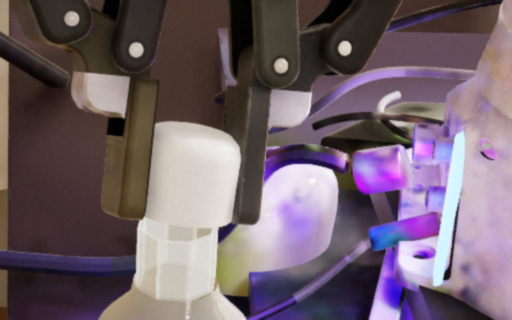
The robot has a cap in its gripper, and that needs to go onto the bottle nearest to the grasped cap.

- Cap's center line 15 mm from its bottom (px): (188, 159)
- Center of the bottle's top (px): (178, 224)
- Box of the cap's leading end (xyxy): [128, 195, 231, 228]
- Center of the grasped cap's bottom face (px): (179, 212)
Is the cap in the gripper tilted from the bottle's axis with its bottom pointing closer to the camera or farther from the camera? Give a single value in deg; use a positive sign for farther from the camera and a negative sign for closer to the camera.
-12
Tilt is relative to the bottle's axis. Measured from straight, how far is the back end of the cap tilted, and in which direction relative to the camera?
12°, away from the camera
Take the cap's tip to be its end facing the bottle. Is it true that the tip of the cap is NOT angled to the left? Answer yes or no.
no
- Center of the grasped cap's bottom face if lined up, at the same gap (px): (178, 208)
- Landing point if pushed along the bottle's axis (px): (179, 227)
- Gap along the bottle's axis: 4.8 mm
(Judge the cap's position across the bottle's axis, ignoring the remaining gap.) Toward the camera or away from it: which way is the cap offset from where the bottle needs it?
Toward
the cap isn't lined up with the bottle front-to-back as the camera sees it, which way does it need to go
back, away from the camera
